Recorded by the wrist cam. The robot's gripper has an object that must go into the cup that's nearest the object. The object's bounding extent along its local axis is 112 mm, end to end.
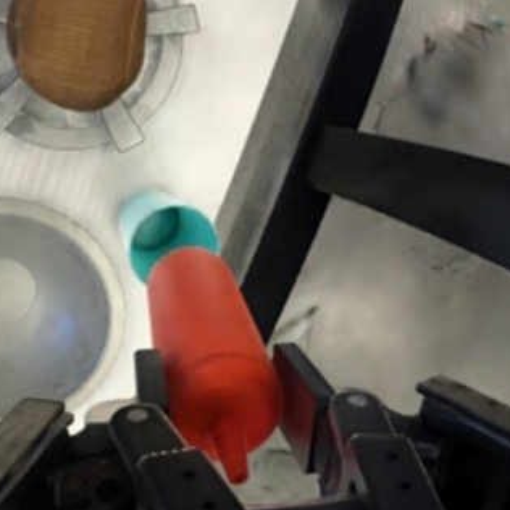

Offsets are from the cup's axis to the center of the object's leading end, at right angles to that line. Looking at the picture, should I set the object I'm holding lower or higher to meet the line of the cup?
lower

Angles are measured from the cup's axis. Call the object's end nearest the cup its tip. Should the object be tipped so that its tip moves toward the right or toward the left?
Its tip should move toward the left.

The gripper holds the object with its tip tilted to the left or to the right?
The tip is tilted to the right.

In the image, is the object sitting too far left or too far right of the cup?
Left

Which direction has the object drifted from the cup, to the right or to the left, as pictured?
It has drifted to the left.

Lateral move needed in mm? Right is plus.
13 mm

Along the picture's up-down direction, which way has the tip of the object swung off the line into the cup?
Upward

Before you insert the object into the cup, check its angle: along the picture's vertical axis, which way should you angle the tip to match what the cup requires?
Down

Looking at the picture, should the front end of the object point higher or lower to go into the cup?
lower
